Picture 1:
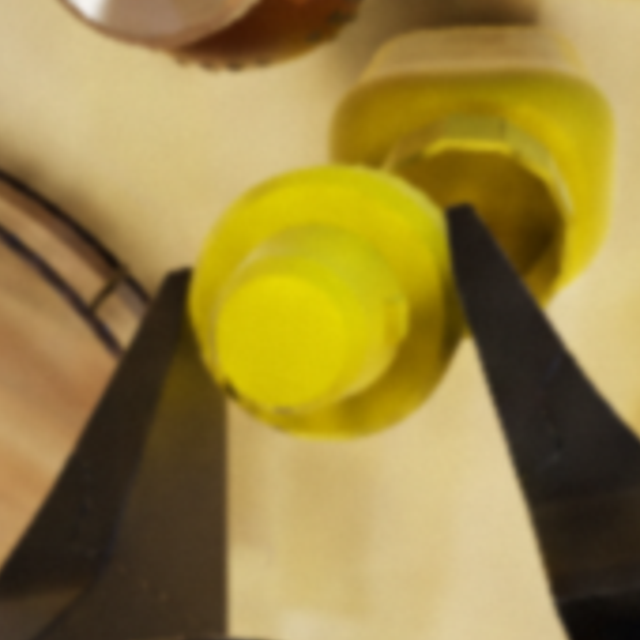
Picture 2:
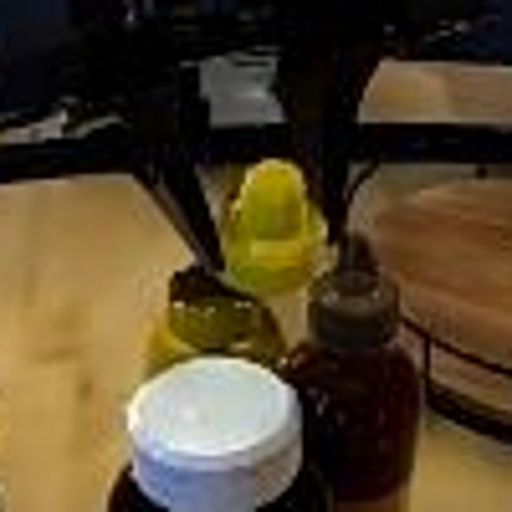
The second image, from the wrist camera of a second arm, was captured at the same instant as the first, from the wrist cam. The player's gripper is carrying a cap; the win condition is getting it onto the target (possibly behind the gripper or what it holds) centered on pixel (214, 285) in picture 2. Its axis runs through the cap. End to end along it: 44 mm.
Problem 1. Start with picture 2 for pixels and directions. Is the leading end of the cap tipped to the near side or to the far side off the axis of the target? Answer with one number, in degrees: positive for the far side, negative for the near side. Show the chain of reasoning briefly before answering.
If it were straight, the cap would be seen about 56° from end-on
It's seen about 42° from end-on
Its rear end leans 56 - 42 = 14° to the near side, so its leading end points to the far side
So: 14
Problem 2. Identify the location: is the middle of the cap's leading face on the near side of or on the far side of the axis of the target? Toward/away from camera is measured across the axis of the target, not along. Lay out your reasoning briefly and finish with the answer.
Picture 2: leading end at (265, 256), target at (214, 285)
Picture 1: leading end at (343, 292), target at (466, 243)
Let g be the gap along the axis, d the offset away from picture 2's camera, and s the offset to the right in picture 2
s ≈ 18.6 mm
In picture 2 it looks 10.3 mm out along the axis: 0.82 g + 0.58 d - 0.01 s = 10.3
In picture 1 it looks 9.0 mm out along the axis: 0.35 g + 0.93 d - 0.09 s = 9.0
Solving: g = 6.4 mm, d = 9.1 mm
So: far side
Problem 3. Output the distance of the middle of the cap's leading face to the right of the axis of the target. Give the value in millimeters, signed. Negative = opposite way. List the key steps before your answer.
Leading end at (265, 256), target at (214, 285)
Gap along the axis ≈ 6.7 mm
Pushed straight on, it lands at (265, 270)
Its miss has a component of 51.4 px right
Scale that way ≈ 2.76 px/mm
Offset = 51.4 / 2.76 = 18.6 mm
So: 18.6
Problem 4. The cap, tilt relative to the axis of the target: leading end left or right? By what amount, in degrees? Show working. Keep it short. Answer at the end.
Leading end at (265, 256)
30 mm back along its center line: (271, 201)
If it were straight, that would be at (264, 188)
The difference has a component of 6.4 px right
At about 2.91 px/mm, that's 6.4 / 2.91 = 2.2 mm
Its rear end leans asin(2.2 / 30) = 4° that way, so its leading end points left
So: 4 degrees left
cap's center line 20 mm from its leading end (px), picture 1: (319, 311)
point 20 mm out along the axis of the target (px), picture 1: (463, 291)
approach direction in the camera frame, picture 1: [0.08, -0.41, 0.91]
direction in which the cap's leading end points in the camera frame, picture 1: [0.12, -0.16, 0.98]
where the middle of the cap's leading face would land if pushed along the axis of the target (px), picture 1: (348, 277)
